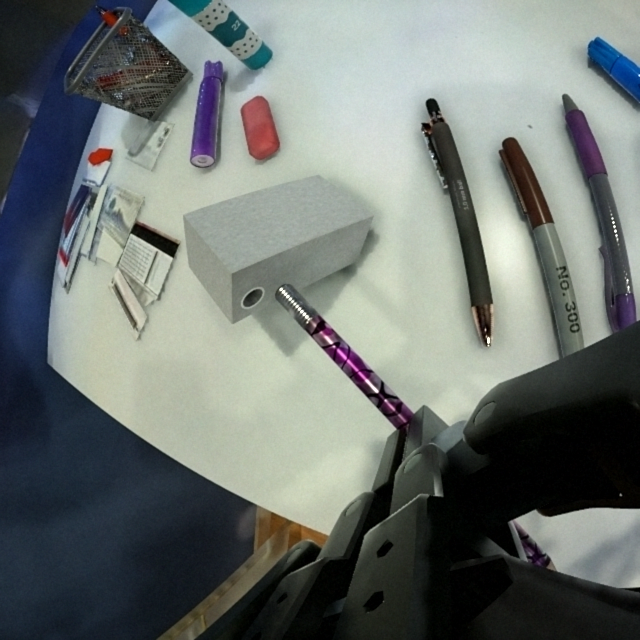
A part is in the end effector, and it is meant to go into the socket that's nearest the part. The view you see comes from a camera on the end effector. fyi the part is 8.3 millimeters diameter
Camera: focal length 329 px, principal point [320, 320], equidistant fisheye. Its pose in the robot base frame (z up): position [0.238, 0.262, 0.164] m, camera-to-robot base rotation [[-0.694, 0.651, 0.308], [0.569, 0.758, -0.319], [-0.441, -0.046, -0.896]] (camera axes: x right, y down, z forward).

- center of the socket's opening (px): [252, 298]
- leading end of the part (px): [282, 290]
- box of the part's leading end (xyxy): [273, 282, 290, 298]
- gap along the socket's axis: 8.3 mm
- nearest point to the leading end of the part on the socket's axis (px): [264, 311]
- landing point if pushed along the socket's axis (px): [270, 277]
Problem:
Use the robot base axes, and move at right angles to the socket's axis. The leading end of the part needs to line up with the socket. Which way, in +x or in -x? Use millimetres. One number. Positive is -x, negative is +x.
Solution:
-11.1
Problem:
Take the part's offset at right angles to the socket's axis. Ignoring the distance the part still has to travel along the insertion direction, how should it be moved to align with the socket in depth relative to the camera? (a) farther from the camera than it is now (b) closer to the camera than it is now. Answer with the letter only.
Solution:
a
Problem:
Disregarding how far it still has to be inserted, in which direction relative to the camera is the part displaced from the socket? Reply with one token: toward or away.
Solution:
toward
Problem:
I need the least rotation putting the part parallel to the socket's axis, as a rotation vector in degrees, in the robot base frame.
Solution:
[0, 0, 0]
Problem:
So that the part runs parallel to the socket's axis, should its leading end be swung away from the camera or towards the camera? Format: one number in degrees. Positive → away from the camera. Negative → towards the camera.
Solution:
0.0
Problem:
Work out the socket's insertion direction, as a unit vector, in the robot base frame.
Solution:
[0.12, -0.99, 0.00]
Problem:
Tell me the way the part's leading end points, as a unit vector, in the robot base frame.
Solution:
[0.11, -0.99, 0.00]
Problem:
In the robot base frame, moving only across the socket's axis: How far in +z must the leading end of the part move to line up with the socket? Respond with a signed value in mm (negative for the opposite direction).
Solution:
1.0
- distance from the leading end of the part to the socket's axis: 11.2 mm
